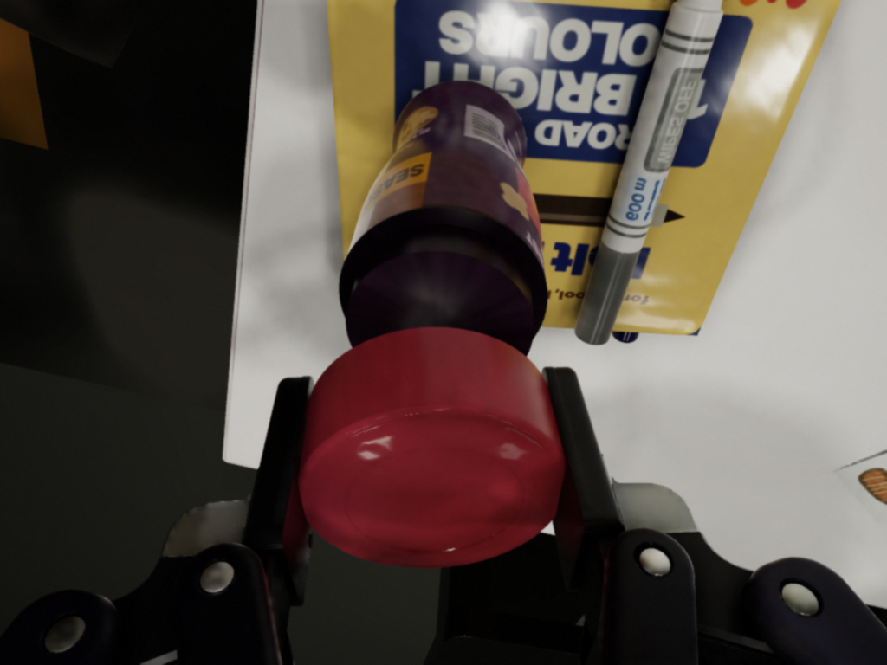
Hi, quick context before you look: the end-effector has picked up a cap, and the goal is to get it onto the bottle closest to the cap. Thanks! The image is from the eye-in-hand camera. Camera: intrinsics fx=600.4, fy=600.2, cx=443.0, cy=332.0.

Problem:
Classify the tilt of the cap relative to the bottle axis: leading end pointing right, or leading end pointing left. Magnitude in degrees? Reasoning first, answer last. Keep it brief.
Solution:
Leading end at (430, 417)
20 mm back along its center line: (434, 501)
If it were straight, that would be at (421, 499)
The difference has a component of 13.4 px right
At about 5.54 px/mm, that's 13.4 / 5.54 = 2.4 mm
Its back end leans asin(2.4 / 20) = 7° that way, so its leading end points left
So: 7° left
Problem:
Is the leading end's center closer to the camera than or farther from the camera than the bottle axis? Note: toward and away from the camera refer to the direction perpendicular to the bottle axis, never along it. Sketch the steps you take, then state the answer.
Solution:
Leading end at (430, 417), bottle at (439, 331)
Gap along the axis ≈ 19.4 mm
Pushed straight on, it lands at (437, 356)
Its miss has a component of 24.2 px farther from the camera
Scale that way ≈ 3.35 px/mm
Offset = 24.2 / 3.35 = 7.2 mm
So: farther
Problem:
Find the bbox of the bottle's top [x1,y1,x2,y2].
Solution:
[345, 250, 533, 397]
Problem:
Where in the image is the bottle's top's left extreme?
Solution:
(344, 321)
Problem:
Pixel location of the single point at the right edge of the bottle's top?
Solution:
(533, 342)
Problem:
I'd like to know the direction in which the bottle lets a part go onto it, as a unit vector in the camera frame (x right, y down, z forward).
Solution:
[0.06, -0.63, 0.78]
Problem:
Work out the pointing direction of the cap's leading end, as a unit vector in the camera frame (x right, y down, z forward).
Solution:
[-0.06, -0.65, 0.76]
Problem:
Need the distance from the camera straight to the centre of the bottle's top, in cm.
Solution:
13.4 cm
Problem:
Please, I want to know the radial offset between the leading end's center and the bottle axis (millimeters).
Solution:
7.2
